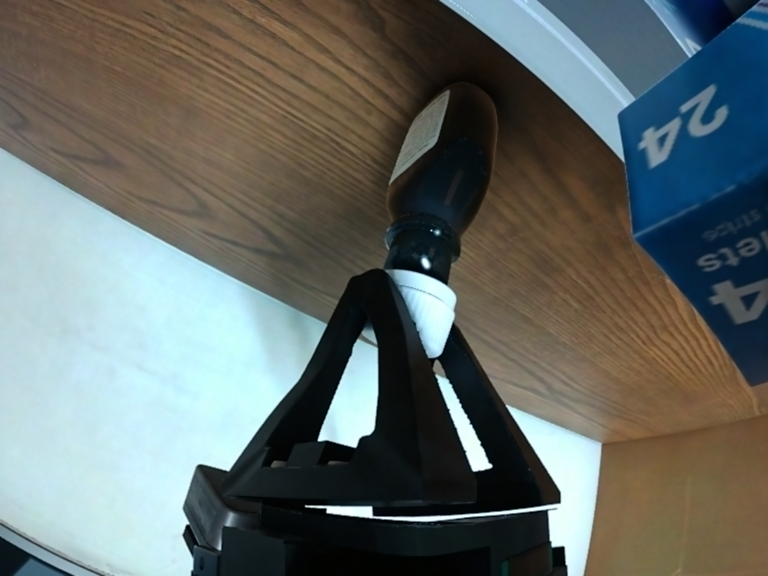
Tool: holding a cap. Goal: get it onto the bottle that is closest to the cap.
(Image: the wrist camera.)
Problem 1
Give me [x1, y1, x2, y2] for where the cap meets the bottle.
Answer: [350, 190, 500, 340]
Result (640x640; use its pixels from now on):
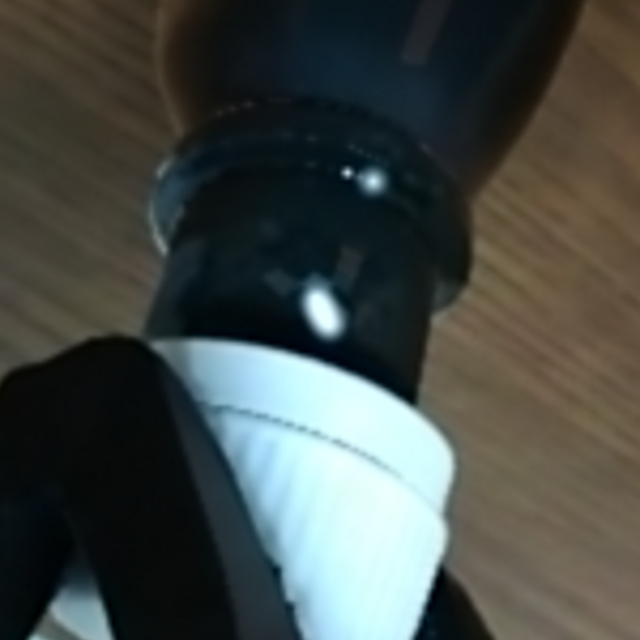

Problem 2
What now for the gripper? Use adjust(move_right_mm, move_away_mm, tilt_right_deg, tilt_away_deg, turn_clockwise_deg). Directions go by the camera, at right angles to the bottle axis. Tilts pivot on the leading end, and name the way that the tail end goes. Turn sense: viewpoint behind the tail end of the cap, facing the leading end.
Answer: adjust(-1.6, 0.3, 3, -10, 0)

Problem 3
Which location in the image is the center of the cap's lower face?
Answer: (286, 419)

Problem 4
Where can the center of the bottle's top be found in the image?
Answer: (275, 381)

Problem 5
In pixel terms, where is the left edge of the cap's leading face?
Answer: (120, 368)

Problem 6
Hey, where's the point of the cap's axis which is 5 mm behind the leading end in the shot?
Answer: (269, 474)

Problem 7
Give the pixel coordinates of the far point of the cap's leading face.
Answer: (273, 474)

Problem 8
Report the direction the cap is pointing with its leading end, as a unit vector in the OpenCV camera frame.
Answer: [0.31, -0.89, 0.33]

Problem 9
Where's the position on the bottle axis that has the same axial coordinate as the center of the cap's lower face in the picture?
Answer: (266, 416)
